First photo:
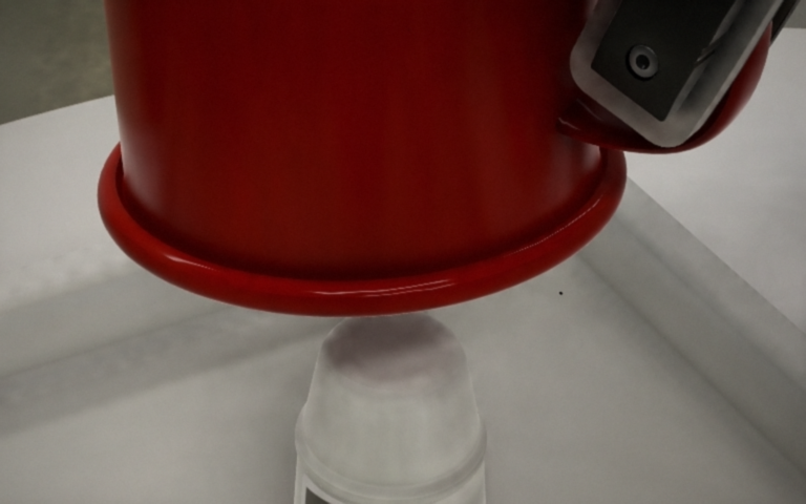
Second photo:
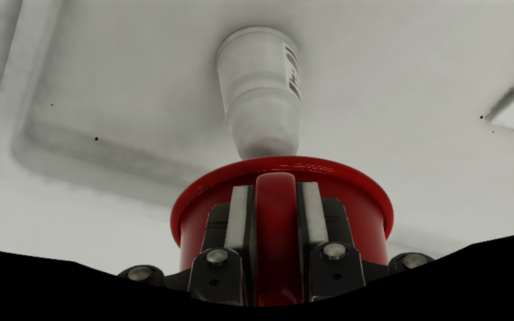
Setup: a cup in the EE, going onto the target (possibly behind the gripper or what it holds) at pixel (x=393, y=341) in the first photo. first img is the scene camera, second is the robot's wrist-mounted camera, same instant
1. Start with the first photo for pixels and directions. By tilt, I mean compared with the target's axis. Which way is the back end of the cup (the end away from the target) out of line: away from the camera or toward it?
Away from the camera
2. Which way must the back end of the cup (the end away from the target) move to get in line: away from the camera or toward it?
Toward it
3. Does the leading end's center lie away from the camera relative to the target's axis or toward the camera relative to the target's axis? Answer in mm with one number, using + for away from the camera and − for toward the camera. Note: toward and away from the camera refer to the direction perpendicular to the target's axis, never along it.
1.4
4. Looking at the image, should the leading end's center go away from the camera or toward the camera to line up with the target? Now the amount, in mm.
1.4 mm toward
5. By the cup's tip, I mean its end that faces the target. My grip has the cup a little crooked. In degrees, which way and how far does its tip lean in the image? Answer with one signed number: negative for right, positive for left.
-3.6°
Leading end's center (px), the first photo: (363, 184)
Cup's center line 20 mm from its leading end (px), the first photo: (358, 79)
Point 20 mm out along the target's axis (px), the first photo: (396, 256)
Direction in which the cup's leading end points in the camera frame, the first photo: [0.04, 0.86, 0.50]
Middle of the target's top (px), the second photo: (268, 153)
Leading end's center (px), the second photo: (280, 221)
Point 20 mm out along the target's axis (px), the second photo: (272, 186)
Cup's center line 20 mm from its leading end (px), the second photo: (282, 263)
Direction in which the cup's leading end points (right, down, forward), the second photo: [-0.01, -0.78, 0.63]
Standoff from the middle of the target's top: 34.6 mm
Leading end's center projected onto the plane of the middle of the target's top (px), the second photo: (273, 162)
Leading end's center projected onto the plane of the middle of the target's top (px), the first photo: (361, 336)
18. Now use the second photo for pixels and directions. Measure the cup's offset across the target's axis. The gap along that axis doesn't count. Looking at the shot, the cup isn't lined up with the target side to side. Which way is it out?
Right
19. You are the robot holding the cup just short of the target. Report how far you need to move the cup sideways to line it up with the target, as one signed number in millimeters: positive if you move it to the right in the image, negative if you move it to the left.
-1.7 mm
